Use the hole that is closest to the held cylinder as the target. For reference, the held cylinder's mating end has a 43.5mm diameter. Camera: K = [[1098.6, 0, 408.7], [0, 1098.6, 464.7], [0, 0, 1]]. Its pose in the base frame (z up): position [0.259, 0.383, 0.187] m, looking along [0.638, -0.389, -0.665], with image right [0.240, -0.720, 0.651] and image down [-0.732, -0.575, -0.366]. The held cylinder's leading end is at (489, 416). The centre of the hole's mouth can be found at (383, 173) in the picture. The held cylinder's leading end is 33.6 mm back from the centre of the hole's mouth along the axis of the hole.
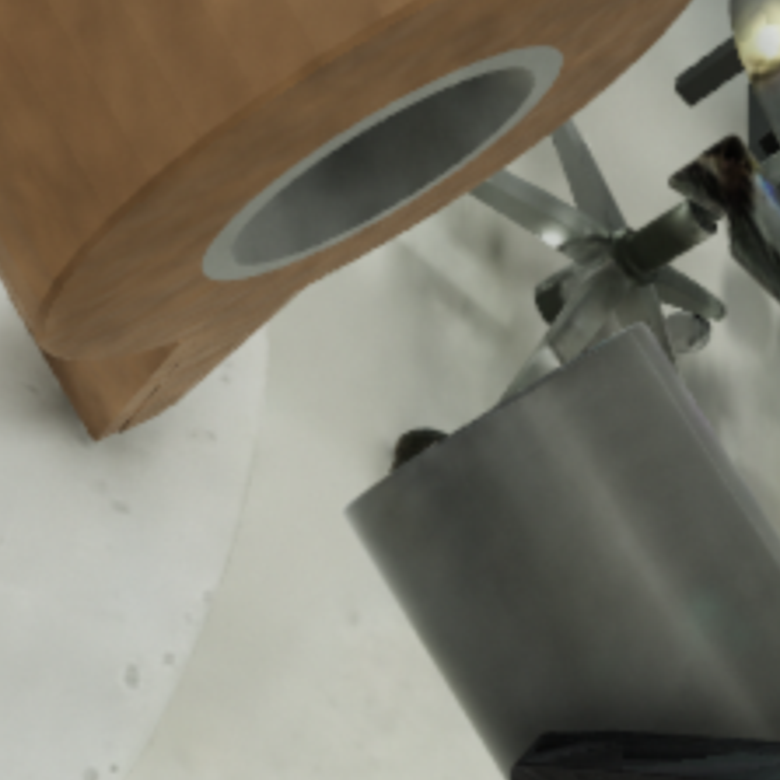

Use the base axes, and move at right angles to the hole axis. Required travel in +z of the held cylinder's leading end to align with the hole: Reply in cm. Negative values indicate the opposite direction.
-0.1
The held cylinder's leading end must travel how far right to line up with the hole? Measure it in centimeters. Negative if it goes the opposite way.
0.4
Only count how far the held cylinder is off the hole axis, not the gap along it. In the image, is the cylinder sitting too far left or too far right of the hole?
Left
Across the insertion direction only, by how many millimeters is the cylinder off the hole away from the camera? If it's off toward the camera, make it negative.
-6 mm
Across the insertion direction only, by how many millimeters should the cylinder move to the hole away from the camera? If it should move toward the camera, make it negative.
+6 mm
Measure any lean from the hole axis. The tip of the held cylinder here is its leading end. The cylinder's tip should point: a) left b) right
b
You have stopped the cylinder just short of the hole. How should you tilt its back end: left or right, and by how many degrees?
Left, 2°
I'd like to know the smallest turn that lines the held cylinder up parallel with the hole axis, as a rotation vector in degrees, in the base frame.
[3, -2, 1]
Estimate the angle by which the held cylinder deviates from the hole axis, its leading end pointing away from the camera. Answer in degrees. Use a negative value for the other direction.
3
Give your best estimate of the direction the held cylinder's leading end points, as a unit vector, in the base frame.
[0.52, 0.85, -0.05]
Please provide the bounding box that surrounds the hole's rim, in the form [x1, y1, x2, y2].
[231, 68, 534, 264]
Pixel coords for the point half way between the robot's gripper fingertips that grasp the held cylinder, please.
(623, 714)
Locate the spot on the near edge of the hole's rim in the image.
(362, 131)
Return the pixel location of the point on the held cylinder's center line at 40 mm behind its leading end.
(663, 695)
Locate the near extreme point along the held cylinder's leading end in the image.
(483, 412)
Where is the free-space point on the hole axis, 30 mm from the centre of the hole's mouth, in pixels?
(501, 376)
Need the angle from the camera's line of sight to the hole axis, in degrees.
77°
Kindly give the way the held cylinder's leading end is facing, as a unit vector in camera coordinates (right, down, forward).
[-0.53, -0.85, 0.03]
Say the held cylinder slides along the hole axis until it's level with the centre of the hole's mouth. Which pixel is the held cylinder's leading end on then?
(351, 178)
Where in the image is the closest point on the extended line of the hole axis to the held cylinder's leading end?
(515, 401)
